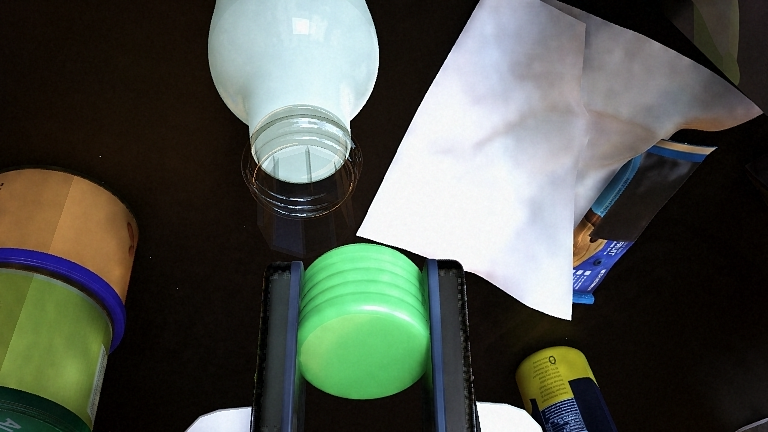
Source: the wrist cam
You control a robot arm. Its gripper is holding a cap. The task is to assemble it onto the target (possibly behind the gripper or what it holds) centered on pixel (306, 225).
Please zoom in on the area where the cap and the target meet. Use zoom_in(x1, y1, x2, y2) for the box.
zoom_in(180, 120, 480, 420)
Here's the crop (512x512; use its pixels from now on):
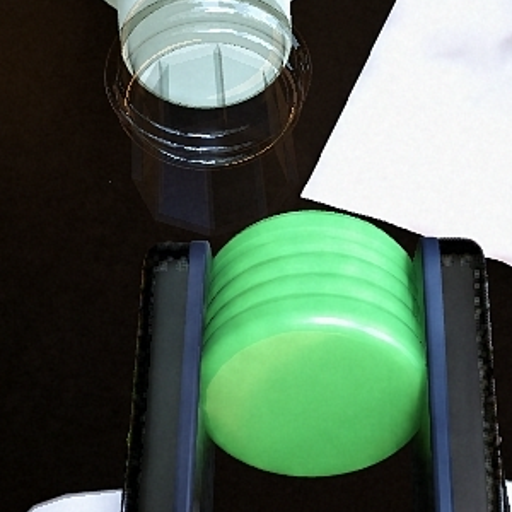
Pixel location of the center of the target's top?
(216, 180)
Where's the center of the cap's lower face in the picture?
(312, 290)
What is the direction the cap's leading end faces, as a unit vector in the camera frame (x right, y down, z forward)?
[-0.03, -0.60, 0.80]
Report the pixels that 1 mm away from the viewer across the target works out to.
5.8
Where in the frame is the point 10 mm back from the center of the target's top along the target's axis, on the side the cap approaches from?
(220, 240)
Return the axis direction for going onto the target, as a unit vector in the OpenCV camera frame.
[-0.14, -0.69, 0.71]
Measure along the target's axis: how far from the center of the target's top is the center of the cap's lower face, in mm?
14.7 mm
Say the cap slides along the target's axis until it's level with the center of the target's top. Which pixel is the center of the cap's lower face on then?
(299, 201)
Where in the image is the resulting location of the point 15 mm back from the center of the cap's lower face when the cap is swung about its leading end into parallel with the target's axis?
(327, 398)
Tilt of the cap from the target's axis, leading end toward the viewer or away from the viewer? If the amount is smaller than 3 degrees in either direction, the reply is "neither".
away
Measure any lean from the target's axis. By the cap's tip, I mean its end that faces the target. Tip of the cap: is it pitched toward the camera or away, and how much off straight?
Away, 8°
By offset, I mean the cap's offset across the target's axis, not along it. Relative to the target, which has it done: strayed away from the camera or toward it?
away
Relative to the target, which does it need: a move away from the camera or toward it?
toward
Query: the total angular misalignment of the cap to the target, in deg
10 degrees
